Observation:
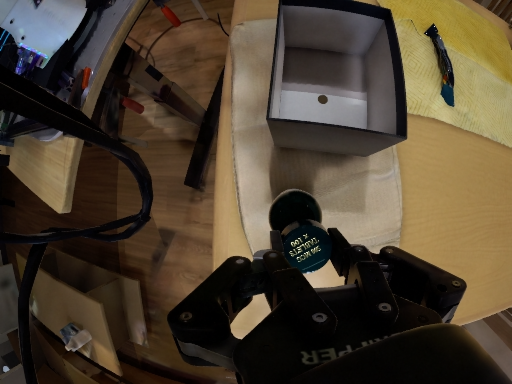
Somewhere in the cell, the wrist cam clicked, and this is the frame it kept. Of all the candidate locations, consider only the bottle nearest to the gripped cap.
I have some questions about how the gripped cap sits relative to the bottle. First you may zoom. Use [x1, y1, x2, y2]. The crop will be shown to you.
[220, 170, 340, 290]
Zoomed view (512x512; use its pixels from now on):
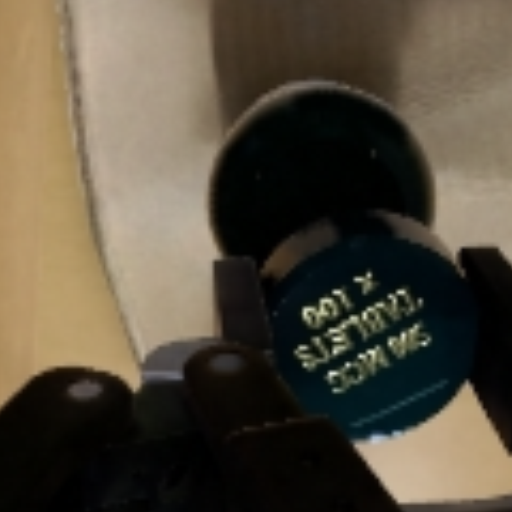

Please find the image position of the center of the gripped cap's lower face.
[357, 311]

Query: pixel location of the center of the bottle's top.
[326, 220]

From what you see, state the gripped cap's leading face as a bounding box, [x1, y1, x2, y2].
[248, 208, 464, 405]

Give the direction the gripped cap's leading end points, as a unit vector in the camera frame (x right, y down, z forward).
[0.05, -0.22, 0.97]

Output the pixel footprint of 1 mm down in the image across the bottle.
5.3

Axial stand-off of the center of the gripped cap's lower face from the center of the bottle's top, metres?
Unclear when looking along the axis: roughly 0.0000 to 0.0170 m. A look from the side would help.

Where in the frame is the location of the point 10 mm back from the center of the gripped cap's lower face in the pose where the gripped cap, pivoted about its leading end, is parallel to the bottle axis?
[361, 326]

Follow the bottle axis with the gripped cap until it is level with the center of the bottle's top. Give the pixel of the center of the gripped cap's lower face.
[354, 300]

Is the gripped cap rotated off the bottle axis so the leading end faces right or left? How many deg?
left, 5 degrees

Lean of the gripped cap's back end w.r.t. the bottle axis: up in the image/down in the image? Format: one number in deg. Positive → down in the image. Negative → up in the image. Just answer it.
12

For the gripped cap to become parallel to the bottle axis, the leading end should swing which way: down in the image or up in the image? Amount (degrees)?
down, 12 degrees

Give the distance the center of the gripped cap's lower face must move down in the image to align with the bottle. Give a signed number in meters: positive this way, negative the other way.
-0.0154

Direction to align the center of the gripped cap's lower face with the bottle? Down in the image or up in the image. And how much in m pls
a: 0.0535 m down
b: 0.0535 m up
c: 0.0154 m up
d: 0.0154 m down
c
